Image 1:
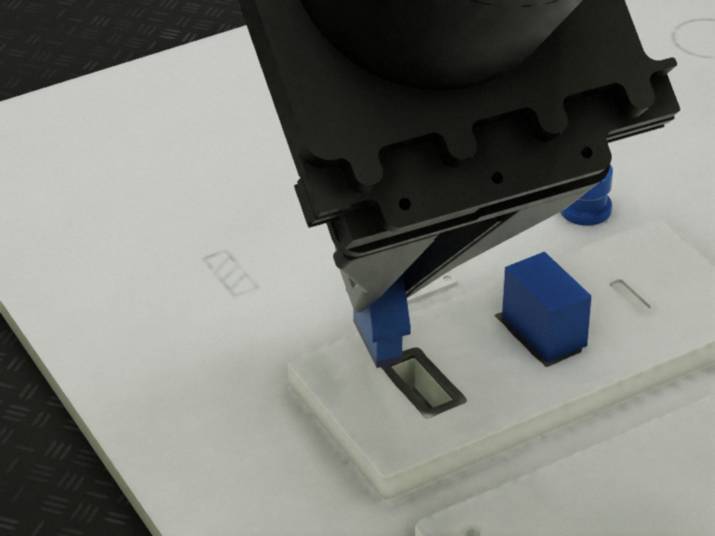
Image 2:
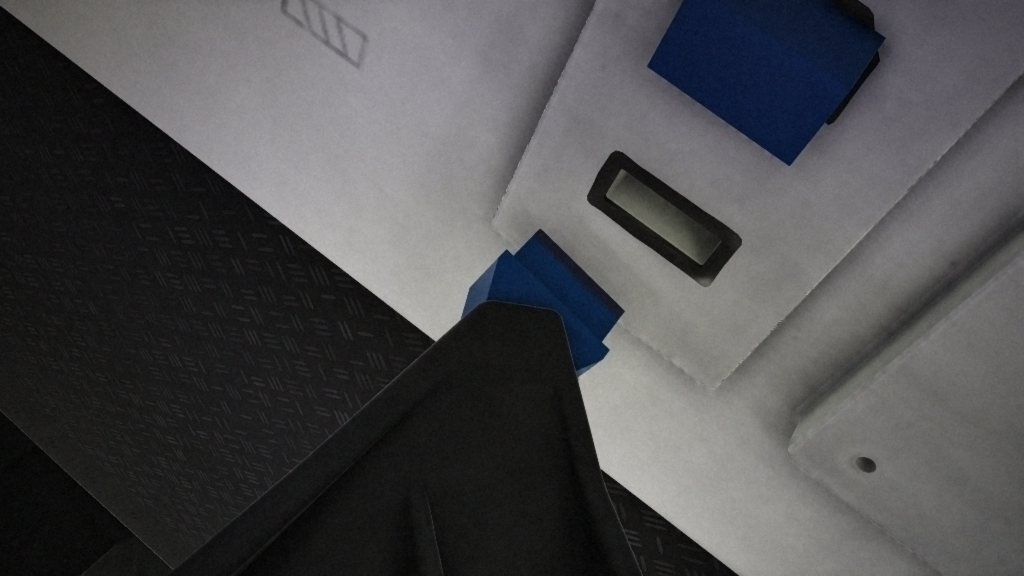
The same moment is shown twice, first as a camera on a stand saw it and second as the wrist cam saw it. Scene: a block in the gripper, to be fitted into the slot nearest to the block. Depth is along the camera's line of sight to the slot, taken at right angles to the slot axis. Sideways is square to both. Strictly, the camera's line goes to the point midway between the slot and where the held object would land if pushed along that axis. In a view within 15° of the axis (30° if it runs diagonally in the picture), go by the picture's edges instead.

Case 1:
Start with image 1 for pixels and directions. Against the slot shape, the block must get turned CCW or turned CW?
CCW
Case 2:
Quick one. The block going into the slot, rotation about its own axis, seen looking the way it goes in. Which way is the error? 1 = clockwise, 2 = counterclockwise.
1
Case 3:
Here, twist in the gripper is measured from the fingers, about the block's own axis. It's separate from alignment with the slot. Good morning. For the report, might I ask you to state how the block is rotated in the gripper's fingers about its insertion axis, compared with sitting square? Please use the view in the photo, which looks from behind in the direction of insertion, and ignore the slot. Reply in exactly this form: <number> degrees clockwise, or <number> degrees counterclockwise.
6 degrees clockwise
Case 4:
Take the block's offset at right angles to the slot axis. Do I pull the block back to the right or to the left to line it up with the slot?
right
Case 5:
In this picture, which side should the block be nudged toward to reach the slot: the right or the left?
It should be nudged toward the right.
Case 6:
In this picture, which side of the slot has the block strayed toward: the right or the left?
It has strayed toward the left.
